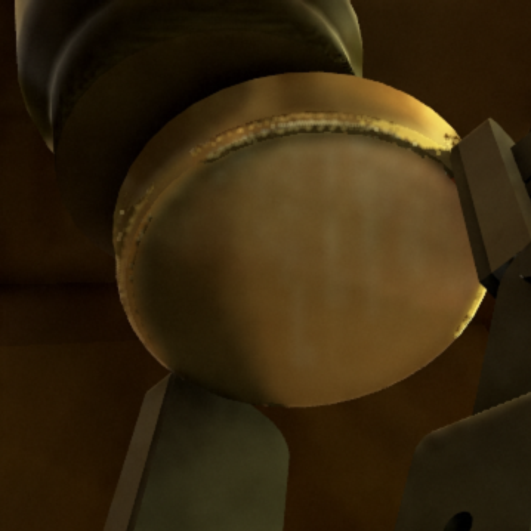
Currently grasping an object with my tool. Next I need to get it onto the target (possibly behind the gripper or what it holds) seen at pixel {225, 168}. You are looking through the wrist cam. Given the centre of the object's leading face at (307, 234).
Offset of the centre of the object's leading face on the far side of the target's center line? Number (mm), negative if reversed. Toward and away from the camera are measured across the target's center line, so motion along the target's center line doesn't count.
8
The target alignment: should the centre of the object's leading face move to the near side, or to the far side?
near side
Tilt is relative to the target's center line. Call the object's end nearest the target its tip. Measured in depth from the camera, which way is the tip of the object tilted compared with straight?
Away from the camera
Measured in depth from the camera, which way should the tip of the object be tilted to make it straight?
Toward the camera
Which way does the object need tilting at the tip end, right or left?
Left
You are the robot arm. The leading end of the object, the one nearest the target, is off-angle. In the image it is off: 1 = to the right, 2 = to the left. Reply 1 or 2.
1
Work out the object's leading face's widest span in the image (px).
371
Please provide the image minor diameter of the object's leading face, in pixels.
294
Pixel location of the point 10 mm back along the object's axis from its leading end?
(315, 279)
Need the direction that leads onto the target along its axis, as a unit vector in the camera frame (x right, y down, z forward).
[-0.33, -0.69, 0.64]
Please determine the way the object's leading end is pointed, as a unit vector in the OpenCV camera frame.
[-0.24, -0.62, 0.75]
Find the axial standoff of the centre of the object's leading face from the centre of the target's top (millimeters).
8
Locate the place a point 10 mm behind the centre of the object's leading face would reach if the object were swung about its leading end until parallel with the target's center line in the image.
(323, 284)
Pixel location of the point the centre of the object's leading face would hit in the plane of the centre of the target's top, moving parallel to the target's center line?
(294, 196)
